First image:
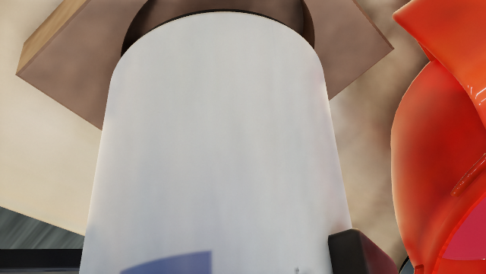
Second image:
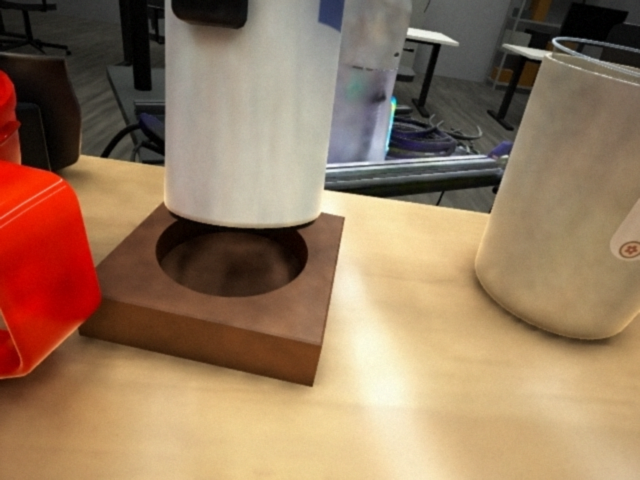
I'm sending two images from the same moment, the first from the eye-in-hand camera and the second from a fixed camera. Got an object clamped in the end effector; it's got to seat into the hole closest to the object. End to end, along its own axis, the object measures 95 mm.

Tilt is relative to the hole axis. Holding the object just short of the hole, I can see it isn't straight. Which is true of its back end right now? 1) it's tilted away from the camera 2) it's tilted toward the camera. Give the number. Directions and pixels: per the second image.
1
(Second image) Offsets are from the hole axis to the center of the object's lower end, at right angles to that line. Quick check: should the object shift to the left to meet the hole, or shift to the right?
It should shift to the left.
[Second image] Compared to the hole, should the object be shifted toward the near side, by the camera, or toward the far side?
Toward the near side, 1.7 mm.
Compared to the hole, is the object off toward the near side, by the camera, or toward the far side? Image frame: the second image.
Toward the far side, 1.7 mm.
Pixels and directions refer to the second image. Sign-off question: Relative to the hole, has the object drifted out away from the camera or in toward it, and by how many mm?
Out away from the camera, 1.7 mm
